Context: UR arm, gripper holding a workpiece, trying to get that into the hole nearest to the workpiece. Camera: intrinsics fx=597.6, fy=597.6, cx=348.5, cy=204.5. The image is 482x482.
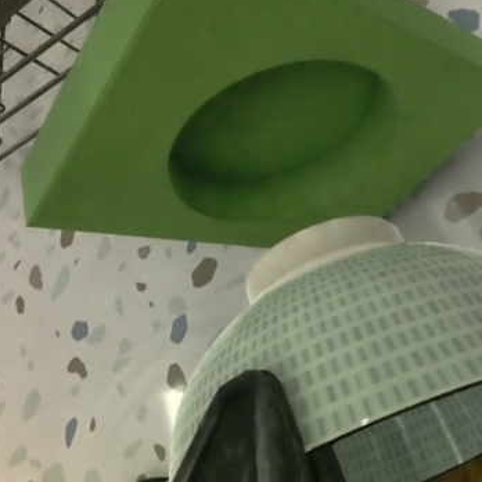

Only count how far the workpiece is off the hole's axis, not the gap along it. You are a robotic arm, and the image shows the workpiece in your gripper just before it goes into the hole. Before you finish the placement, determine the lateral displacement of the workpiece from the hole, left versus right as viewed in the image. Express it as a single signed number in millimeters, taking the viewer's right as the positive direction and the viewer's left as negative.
-3 mm
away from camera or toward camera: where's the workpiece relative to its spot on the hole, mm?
toward camera, 5 mm
